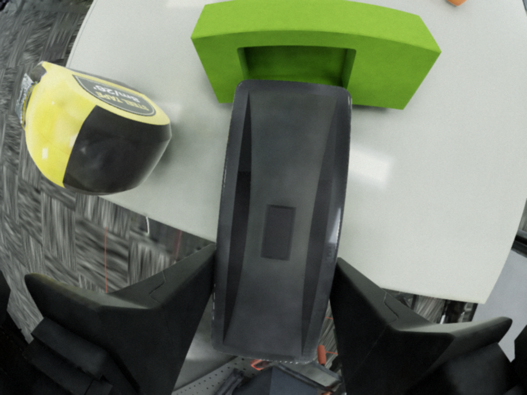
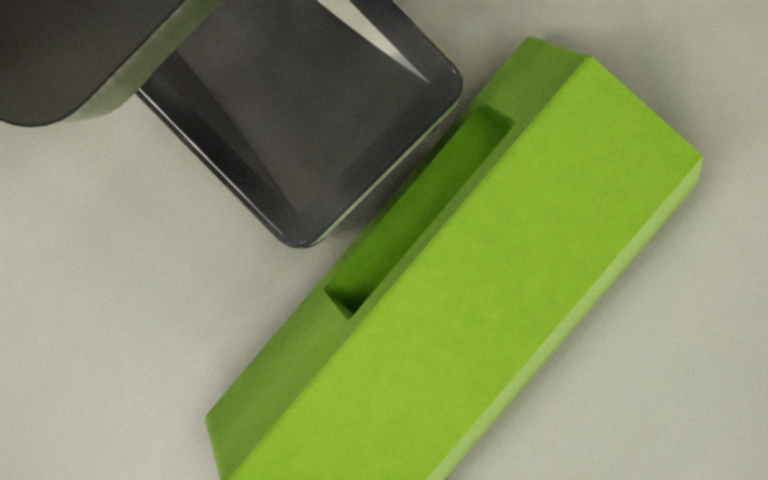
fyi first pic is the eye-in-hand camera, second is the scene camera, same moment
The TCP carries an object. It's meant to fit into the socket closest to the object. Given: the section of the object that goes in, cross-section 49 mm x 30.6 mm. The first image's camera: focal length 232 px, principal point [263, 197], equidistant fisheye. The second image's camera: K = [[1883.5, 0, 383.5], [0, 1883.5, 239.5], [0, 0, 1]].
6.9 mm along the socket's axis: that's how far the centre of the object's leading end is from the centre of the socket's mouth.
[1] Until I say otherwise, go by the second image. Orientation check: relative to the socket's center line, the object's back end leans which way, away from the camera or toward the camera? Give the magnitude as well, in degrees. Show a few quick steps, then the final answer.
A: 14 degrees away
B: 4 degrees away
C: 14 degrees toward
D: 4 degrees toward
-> If it were straight, the object would be seen about 77° from end-on
It's seen about 91° from end-on
Its back end leans 91 - 77 = 14° away from the camera, so its leading end points toward the camera
=> A
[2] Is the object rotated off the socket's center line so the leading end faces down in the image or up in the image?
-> down
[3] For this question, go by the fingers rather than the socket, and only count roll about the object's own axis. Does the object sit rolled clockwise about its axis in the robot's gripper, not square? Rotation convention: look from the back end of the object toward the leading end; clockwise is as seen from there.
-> no
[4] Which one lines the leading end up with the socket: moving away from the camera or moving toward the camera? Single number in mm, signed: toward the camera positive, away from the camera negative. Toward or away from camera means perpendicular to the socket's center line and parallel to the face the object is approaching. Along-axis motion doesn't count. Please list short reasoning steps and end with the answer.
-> The second image: leading end at [386, 175], socket at [416, 208]
The first image: leading end at [294, 94], socket at [297, 71]
Let g be the gap along the axis, d the offset away from the second image's camera, and s the offset downward in the second image
s ≈ -1.2 mm
In the second image it looks 8.9 mm out along the axis: 0.97 g + 0.25 d = 8.9
In the first image it looks 11.2 mm out along the axis: 0.71 g + 0.71 d + 0.03 s = 11.2
Solving: g = 6.9 mm, d = 9.0 mm
=> 9.0
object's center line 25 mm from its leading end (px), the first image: [290, 145]
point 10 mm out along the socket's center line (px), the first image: [298, 87]
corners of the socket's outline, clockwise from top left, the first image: [235, 47], [358, 49], [344, 95], [247, 93]
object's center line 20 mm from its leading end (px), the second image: [315, 104]
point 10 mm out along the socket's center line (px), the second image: [378, 176]
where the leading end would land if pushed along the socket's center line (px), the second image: [411, 197]
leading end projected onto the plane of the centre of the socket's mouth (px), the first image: [294, 84]
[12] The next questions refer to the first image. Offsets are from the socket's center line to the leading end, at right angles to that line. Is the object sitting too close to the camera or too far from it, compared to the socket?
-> Too far
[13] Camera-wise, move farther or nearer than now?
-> Nearer
